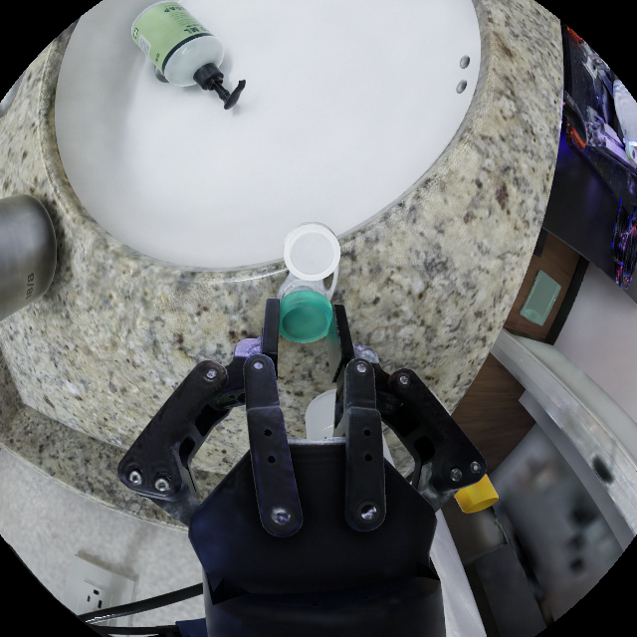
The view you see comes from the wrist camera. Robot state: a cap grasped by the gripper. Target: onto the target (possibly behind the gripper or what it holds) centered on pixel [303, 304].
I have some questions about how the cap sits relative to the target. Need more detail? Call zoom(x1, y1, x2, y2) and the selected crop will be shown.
zoom(270, 250, 370, 350)
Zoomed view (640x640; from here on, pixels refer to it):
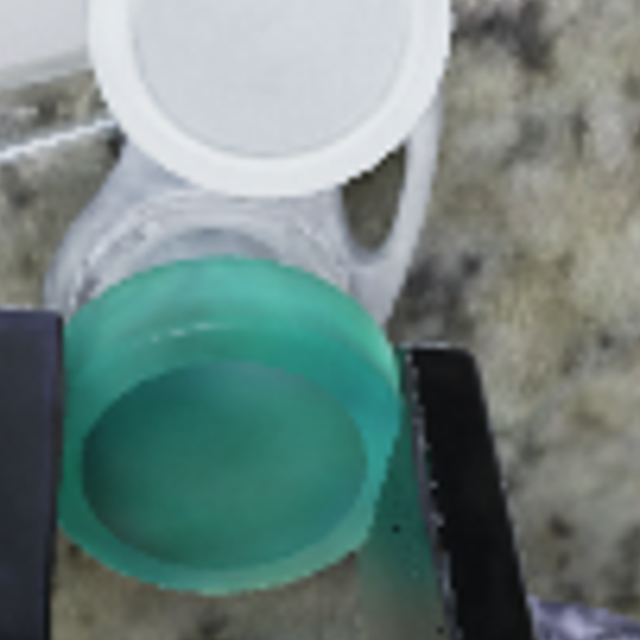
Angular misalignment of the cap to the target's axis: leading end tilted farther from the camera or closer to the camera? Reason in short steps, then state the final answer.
If it were straight, the cap would be seen about 25° from end-on
It's seen about 41° from end-on
Its back end leans 41 - 25 = 16° farther from the camera, so its leading end points closer to the camera
Answer: Closer
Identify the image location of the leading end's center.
(219, 398)
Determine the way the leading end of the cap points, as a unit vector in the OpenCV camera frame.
[-0.08, -0.68, 0.73]
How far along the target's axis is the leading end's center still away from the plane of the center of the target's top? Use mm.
11.2 mm
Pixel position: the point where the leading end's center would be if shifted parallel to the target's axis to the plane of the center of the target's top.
(214, 346)
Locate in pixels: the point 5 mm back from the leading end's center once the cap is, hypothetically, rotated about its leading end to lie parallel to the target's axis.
(222, 423)
